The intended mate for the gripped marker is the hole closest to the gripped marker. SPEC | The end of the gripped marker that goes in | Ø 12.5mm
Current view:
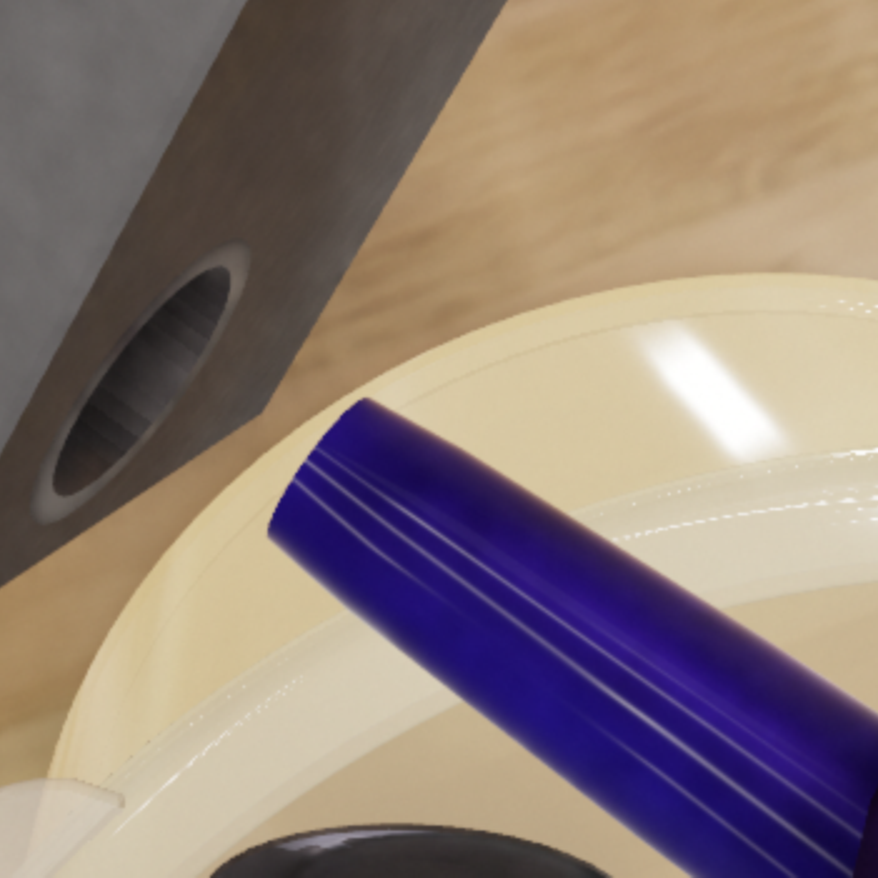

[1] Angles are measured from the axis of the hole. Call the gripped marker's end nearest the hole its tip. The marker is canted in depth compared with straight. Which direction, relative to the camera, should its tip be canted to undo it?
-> Toward the camera

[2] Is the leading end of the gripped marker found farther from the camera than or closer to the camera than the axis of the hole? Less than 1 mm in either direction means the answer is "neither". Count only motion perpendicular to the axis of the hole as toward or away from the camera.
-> Closer
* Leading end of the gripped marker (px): [319, 468]
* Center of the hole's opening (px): [144, 381]
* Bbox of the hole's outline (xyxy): [52, 266, 230, 496]
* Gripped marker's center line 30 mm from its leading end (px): [782, 793]
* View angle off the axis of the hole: 76.0°
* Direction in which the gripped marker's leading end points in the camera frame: [-0.82, -0.55, 0.15]

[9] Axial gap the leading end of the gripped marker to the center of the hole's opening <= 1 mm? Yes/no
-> No
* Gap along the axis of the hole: 12 mm
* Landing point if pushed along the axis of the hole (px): [151, 348]
